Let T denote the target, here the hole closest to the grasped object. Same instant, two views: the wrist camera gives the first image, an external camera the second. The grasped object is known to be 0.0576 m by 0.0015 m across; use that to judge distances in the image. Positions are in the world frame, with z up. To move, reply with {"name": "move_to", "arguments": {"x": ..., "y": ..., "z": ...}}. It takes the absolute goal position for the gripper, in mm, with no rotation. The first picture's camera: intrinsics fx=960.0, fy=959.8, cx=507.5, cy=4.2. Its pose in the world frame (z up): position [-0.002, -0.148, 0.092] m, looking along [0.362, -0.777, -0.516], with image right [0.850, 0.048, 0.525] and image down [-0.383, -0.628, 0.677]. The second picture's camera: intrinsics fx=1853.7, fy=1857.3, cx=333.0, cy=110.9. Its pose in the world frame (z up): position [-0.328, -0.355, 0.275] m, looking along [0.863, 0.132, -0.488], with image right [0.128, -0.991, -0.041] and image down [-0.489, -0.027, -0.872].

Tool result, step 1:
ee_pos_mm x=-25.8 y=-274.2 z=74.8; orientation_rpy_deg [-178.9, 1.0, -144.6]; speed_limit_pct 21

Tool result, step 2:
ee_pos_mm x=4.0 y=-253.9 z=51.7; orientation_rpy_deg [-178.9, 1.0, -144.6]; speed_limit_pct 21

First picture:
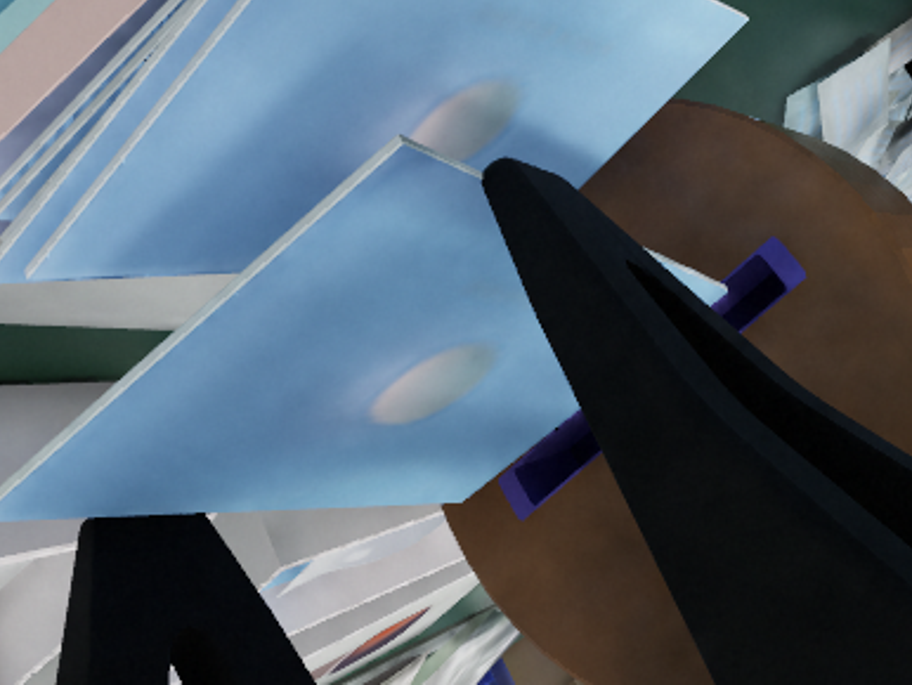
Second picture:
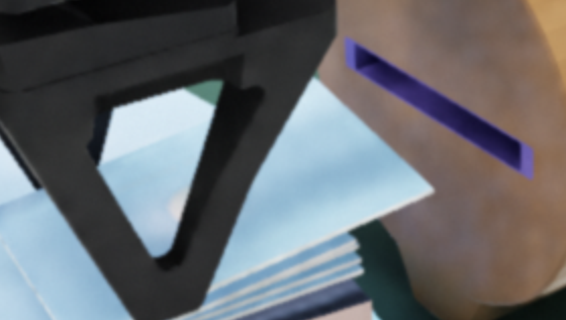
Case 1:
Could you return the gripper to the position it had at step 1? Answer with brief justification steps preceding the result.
Now at x=4.0 y=-253.9 z=51.7
Move by x=-29.8 y=-20.3 z=23.1
x: 4.0 - 29.8 = -25.8
y: -253.9 - 20.3 = -274.2
z: 51.7 + 23.1 = 74.8
=> {"name": "move_to", "arguments": {"x": -25.8, "y": -274.2, "z": 74.8}}

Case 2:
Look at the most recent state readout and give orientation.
[-178.9, 1.0, -144.6]
